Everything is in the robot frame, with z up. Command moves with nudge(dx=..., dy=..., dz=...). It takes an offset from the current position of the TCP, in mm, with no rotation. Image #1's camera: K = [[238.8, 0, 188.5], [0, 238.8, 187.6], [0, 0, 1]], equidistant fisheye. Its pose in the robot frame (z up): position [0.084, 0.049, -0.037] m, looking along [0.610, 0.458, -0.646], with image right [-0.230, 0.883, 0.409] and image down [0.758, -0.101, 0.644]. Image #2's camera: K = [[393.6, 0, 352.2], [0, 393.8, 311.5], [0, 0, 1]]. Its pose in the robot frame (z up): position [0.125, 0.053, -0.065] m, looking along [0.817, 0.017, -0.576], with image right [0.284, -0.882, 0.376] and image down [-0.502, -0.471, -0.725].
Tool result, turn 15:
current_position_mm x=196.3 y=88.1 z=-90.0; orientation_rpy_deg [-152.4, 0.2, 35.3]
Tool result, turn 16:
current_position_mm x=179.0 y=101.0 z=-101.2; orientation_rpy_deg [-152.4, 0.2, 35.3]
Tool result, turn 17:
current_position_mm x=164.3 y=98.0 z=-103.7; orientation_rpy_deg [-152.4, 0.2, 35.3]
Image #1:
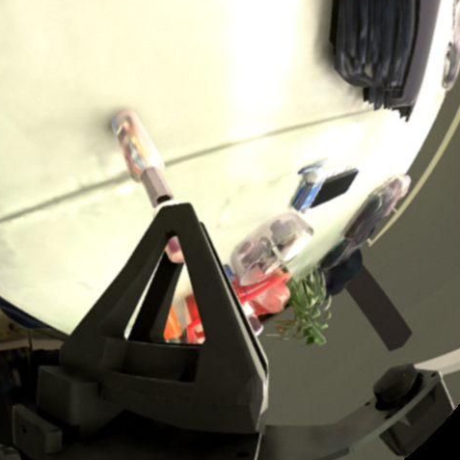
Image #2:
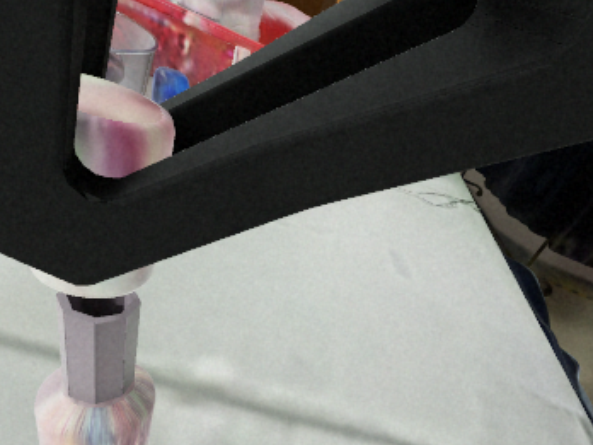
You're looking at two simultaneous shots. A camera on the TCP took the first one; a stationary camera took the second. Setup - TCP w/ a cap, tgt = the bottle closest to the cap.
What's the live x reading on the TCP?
164.3 mm

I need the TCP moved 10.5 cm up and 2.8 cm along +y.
nudge(dx=0.0, dy=28.0, dz=105.0)

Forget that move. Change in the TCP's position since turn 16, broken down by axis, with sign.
x=-14.7 y=-3.0 z=-2.5
